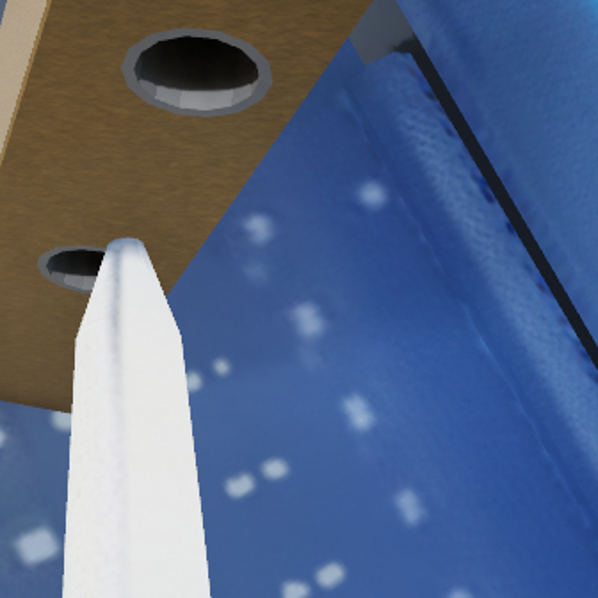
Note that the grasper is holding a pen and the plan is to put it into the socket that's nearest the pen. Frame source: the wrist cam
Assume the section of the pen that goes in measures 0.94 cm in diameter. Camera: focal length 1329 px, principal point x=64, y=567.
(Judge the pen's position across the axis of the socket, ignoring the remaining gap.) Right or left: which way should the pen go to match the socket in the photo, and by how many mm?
Right, 4.1 mm
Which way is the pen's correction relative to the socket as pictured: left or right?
Right
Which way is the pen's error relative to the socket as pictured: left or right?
Left
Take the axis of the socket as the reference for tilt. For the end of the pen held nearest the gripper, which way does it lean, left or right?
right
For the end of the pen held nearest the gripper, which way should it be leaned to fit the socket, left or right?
left
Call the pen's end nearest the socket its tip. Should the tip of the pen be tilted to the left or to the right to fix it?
The tip should be tilted to the right.
